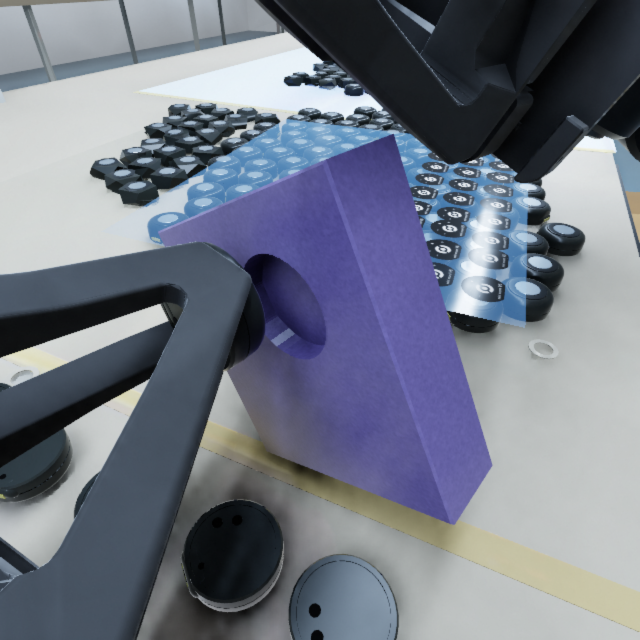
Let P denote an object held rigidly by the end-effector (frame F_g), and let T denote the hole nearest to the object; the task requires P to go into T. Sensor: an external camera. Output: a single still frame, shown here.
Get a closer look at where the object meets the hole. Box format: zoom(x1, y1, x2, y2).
zoom(160, 70, 480, 390)
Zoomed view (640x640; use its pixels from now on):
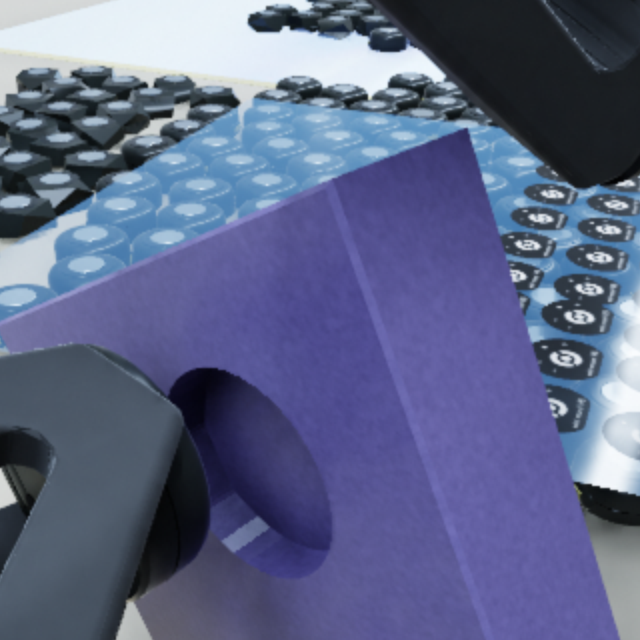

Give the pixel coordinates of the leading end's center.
[148, 446]

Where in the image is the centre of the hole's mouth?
[241, 478]

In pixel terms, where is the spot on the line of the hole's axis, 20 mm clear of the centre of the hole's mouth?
[119, 555]

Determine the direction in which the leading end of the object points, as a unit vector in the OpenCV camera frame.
[0.67, -0.46, 0.58]

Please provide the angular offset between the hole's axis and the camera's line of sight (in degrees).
58°

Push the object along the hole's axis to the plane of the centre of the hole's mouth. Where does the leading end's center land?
[208, 412]

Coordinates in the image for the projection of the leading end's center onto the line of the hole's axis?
[184, 514]

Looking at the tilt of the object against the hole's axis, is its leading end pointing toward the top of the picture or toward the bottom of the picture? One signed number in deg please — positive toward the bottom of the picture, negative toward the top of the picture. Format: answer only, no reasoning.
0

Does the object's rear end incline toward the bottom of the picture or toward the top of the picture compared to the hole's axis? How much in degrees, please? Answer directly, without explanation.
0°

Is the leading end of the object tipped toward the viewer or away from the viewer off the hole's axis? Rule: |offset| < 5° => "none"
none

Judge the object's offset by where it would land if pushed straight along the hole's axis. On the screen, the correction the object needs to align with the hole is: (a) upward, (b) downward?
(b) downward

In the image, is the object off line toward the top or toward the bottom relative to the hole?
Toward the top

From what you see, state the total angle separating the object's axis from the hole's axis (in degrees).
1°
